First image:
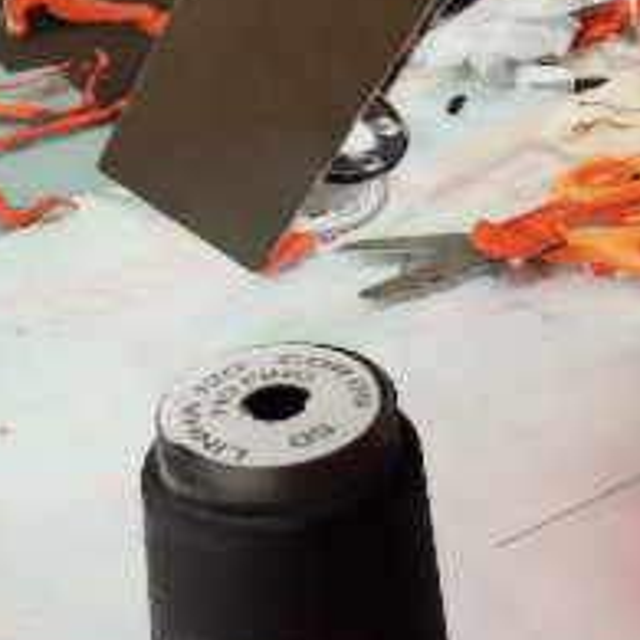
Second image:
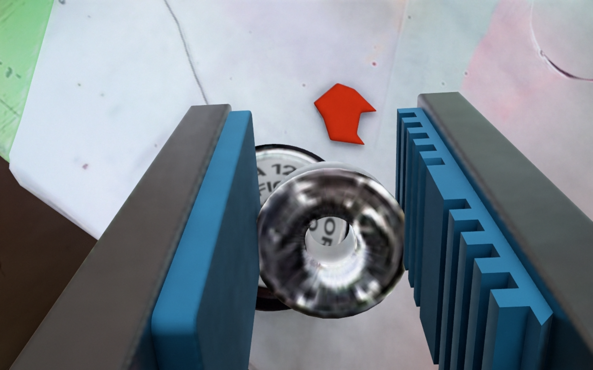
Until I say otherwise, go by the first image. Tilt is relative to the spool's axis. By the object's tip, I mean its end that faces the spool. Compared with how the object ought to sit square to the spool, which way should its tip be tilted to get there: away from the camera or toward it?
Toward it

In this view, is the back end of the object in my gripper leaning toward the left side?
No

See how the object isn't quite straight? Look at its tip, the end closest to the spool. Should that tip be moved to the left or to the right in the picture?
Right

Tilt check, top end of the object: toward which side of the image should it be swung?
Left

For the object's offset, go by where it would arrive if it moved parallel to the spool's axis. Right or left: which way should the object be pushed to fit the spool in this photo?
It should be pushed to the left.

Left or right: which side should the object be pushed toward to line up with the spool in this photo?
left

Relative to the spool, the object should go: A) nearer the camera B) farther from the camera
A
